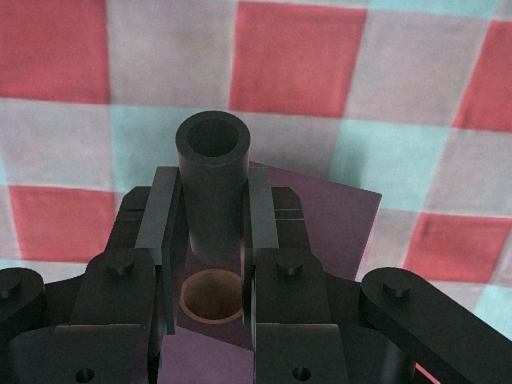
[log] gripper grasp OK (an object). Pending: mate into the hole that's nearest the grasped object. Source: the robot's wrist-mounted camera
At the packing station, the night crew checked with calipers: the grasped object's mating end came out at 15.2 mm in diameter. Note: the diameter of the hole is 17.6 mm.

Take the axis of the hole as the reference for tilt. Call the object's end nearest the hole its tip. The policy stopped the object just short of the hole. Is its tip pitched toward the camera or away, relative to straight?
Its tip is pitched away from the camera.
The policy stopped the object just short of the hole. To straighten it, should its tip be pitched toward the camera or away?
Its tip should be pitched toward the camera.
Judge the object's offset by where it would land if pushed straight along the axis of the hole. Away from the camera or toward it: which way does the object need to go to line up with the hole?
toward
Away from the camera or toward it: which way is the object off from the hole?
away
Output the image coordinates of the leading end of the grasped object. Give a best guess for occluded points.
(216, 244)
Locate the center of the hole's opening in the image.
(214, 295)
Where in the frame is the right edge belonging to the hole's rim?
(246, 294)
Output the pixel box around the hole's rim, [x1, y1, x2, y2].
[183, 272, 245, 319]
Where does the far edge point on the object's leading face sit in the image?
(216, 223)
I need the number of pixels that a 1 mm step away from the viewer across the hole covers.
2.7
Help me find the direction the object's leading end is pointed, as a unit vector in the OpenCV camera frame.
[-0.04, 0.59, 0.81]
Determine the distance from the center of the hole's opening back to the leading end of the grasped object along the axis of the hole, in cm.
1.38 cm
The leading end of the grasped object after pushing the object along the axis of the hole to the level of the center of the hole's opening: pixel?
(216, 279)
